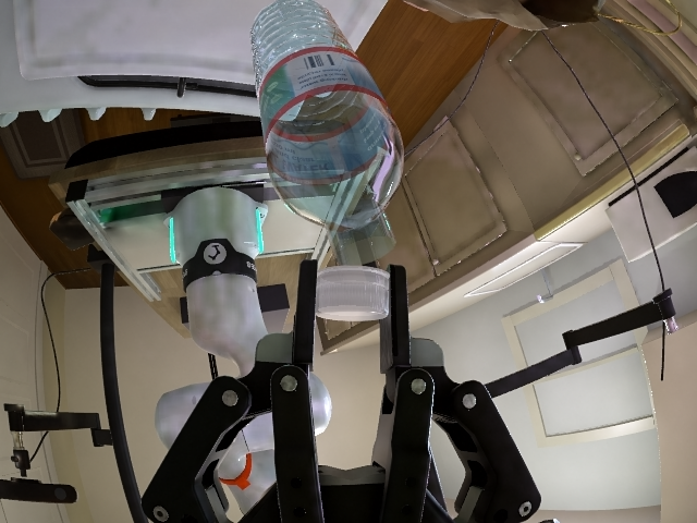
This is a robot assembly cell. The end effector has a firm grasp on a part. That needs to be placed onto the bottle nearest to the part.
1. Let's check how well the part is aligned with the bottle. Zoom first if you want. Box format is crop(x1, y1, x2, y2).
crop(290, 170, 480, 360)
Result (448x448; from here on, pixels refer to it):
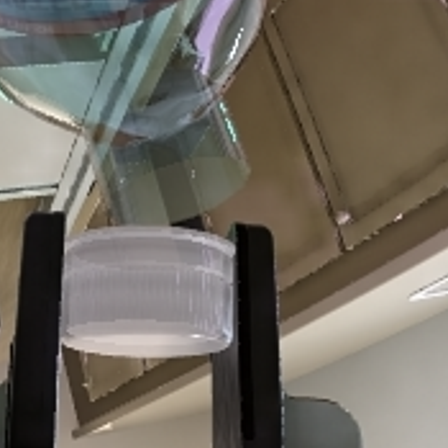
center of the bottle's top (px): x=179, y=194
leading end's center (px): x=147, y=252
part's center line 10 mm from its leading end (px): x=145, y=315
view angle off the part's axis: 74.5°
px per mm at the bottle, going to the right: 6.1
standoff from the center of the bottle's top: 8 mm
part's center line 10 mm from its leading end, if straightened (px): x=163, y=311
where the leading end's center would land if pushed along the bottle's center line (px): x=133, y=205

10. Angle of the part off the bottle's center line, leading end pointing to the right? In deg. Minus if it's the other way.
+16.2

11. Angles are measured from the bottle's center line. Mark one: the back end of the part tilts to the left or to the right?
left

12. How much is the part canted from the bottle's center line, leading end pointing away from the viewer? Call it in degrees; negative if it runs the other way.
-1.8

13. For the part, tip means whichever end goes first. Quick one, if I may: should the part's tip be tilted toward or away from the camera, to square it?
Away
